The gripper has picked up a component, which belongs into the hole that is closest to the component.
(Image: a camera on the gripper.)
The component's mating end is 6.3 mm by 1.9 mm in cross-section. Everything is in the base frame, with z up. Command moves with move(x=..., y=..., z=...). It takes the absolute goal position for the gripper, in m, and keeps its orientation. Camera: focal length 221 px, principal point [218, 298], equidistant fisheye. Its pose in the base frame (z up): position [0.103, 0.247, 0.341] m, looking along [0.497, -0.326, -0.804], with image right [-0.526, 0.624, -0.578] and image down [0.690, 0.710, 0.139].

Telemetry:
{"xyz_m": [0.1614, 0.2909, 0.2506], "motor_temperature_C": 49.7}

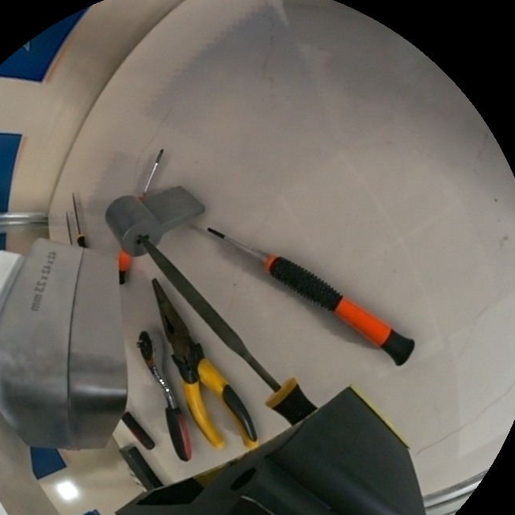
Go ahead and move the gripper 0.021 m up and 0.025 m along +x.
move(x=0.1864, y=0.2909, z=0.2716)
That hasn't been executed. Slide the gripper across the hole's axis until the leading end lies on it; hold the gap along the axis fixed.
move(x=0.1671, y=0.2908, z=0.2427)
